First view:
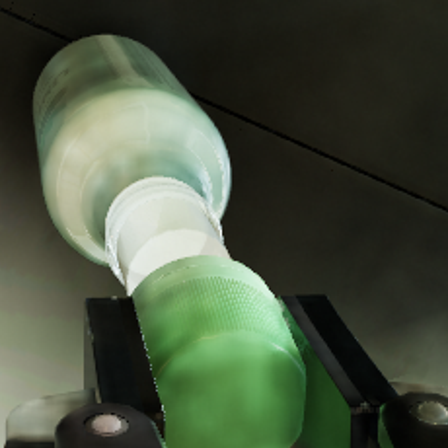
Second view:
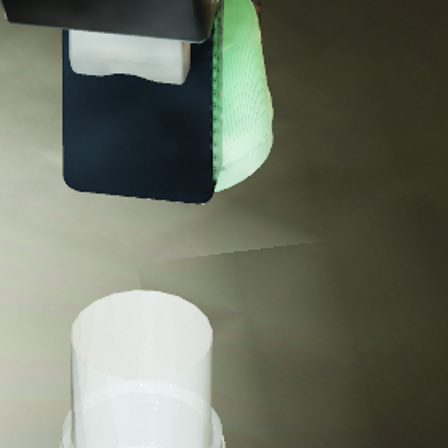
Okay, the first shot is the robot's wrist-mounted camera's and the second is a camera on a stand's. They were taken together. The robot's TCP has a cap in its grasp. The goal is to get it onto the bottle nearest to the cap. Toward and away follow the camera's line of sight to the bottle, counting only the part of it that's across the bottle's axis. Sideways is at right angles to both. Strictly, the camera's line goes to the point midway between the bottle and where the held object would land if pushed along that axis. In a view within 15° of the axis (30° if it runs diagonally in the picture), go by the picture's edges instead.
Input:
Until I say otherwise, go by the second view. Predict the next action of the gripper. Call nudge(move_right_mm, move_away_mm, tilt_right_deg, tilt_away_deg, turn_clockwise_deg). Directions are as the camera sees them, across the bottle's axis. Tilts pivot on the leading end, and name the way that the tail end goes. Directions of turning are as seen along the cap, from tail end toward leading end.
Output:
nudge(-6.3, -1.6, 7, -1, 0)
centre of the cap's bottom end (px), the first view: x=198, y=324
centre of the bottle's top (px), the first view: x=180, y=281
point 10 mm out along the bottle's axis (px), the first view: x=189, y=301
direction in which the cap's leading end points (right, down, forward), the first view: [-0.07, -0.34, 0.94]
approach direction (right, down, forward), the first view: [-0.07, -0.22, 0.97]
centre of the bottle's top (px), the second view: x=141, y=334
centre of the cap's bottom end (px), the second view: x=185, y=147
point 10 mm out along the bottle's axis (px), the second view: x=141, y=281
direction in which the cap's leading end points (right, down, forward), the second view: [0.12, 0.81, 0.57]
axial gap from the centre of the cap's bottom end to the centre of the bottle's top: 33.3 mm
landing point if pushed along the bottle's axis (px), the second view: x=184, y=327
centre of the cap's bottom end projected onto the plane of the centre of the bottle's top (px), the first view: x=167, y=252
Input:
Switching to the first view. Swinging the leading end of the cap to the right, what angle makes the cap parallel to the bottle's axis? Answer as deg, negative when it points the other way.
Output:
-3
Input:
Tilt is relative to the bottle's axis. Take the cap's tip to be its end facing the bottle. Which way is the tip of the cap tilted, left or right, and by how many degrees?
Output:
Right, 3 degrees
